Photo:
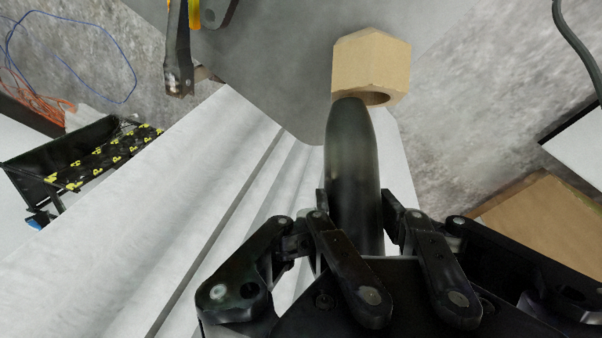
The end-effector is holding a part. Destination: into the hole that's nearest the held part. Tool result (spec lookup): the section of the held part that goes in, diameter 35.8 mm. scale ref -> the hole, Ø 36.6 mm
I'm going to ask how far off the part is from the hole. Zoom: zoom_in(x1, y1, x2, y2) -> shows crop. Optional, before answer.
zoom_in(250, 40, 480, 270)
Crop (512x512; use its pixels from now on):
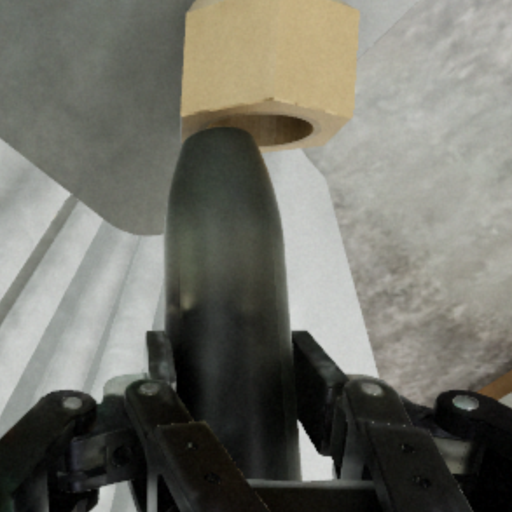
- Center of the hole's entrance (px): (257, 132)
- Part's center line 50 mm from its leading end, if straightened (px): (209, 286)
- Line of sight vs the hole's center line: 72.8 degrees
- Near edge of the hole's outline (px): (260, 114)
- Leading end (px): (217, 142)
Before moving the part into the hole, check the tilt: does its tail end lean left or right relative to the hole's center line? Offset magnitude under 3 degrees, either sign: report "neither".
Right
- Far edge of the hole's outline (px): (254, 146)
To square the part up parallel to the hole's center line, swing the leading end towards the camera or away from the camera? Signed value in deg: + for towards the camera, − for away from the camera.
+11.5
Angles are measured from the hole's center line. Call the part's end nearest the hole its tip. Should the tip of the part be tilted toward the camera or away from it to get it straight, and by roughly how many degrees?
Toward the camera, 11.5°
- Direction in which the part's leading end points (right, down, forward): [0.00, -0.98, 0.21]
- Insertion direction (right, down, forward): [0.06, -1.00, 0.00]
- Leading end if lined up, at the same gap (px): (256, 146)
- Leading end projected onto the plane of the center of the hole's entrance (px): (218, 127)
